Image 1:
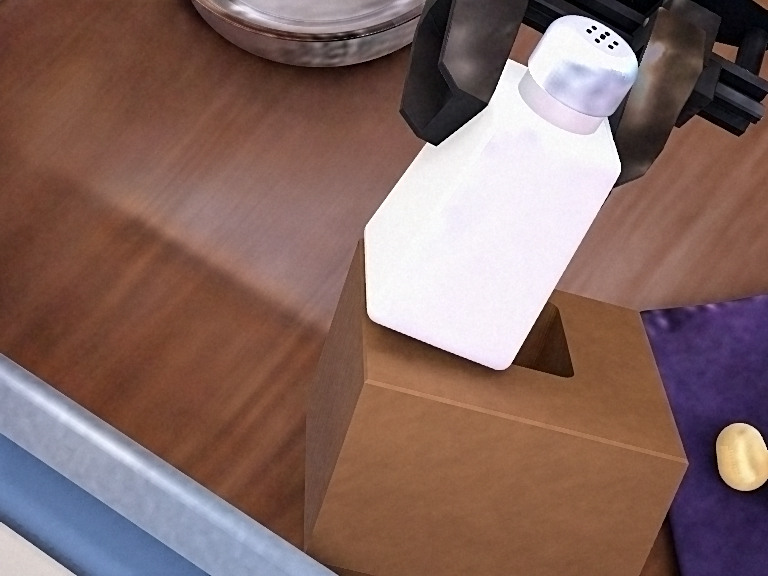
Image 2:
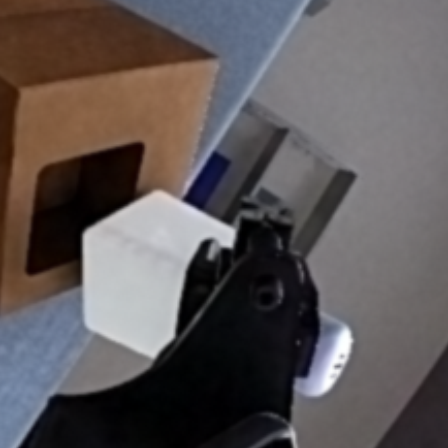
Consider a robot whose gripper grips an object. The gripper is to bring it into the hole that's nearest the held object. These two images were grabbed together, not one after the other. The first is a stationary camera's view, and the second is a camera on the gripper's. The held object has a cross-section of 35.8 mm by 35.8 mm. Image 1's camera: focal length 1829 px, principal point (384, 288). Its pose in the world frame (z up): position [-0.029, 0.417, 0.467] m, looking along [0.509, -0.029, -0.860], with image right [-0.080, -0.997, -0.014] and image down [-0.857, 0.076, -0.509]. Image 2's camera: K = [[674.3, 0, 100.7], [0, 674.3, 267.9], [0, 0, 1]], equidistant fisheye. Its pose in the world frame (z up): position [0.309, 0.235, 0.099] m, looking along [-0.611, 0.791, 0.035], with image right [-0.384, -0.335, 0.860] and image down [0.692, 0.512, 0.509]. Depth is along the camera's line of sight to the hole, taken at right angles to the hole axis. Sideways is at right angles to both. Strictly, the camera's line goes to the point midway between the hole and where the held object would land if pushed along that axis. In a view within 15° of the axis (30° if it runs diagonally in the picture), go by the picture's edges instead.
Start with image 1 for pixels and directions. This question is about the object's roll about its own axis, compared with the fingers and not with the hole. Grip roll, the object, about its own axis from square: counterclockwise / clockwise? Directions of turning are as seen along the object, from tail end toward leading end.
counterclockwise

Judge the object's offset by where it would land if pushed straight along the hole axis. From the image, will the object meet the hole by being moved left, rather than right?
No

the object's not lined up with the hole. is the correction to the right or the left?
to the right

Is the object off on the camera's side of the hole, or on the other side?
the camera's side

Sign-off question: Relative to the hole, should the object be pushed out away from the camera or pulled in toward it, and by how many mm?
Out away from the camera, 15 mm

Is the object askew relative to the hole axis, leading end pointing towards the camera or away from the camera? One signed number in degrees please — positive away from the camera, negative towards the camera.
6

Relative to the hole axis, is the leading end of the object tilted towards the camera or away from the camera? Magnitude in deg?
away, 6°

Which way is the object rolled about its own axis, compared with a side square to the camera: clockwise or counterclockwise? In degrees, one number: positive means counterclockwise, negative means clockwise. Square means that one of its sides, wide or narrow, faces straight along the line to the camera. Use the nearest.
22

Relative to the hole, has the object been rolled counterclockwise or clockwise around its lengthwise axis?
counterclockwise
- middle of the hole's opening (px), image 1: (490, 320)
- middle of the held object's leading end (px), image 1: (431, 303)
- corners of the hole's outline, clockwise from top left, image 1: (410, 264), (557, 303), (576, 380), (417, 339)
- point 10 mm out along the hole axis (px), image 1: (504, 284)
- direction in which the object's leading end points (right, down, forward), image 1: [-0.45, 0.73, 0.52]
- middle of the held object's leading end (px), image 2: (119, 255)
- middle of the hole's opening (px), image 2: (85, 208)
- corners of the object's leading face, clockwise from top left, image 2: (78, 228), (157, 186), (152, 278), (80, 326)
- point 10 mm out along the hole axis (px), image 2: (107, 227)
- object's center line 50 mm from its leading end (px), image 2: (257, 324)
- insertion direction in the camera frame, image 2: [-0.61, -0.57, 0.54]
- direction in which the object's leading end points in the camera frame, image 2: [-0.74, -0.38, 0.56]
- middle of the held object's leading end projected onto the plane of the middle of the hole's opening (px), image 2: (106, 244)
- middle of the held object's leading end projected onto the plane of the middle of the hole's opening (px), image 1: (423, 326)

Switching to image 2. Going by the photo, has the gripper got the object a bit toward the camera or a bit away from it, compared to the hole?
A bit away from the camera, 20 mm.

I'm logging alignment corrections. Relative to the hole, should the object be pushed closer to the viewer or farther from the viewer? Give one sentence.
It should be pushed closer to the viewer.
